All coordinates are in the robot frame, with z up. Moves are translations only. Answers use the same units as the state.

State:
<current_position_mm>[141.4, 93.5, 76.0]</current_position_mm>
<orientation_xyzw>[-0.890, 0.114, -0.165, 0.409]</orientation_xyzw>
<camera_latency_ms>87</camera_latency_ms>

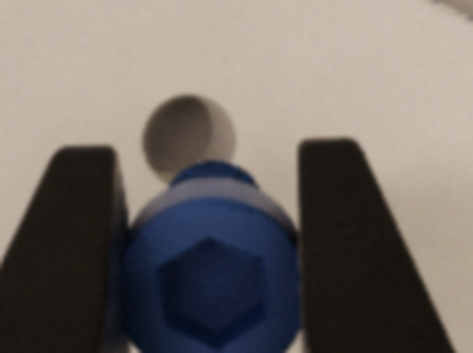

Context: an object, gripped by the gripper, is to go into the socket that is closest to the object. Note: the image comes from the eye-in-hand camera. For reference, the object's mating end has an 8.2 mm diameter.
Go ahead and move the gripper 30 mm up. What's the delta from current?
[0.0, 0.0, 30.0]
